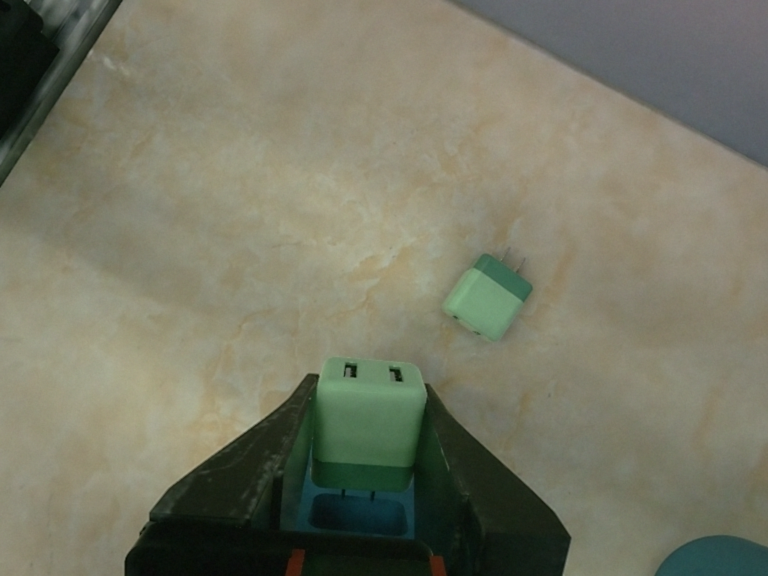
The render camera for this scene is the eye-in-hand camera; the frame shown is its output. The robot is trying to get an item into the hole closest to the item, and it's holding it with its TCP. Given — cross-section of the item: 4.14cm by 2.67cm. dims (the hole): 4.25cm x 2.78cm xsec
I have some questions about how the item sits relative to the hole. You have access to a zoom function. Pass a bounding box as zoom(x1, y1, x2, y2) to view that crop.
zoom(220, 310, 470, 560)
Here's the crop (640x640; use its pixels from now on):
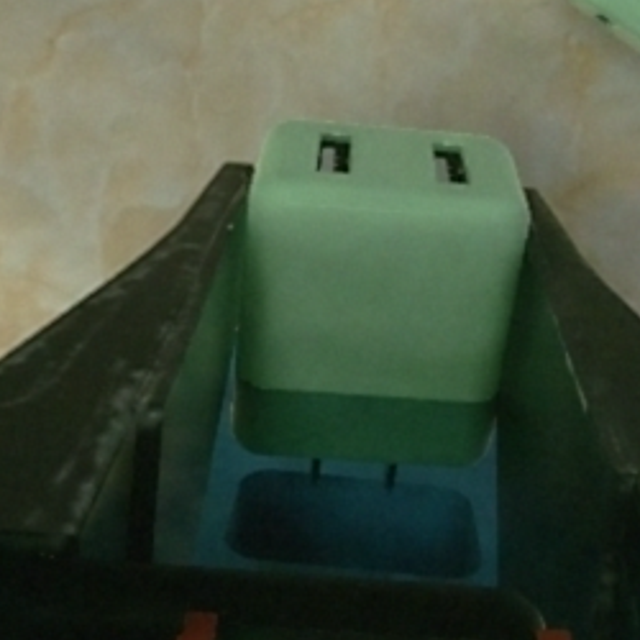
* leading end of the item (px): (351, 482)
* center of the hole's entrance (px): (355, 519)
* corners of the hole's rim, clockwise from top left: (244, 466), (468, 488), (486, 581), (218, 555)
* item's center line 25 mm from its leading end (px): (366, 359)
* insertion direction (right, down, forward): [-0.12, 0.99, -0.09]
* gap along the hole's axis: 7 mm
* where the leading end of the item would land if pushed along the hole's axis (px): (346, 523)
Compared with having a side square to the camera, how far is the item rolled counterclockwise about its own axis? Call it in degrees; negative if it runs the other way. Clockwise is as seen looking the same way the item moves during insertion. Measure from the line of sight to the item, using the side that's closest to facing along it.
5
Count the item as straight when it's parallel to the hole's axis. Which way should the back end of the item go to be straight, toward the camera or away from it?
Away from the camera, by 19°.
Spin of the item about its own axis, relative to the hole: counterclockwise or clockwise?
counterclockwise
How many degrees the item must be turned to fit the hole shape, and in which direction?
2° clockwise
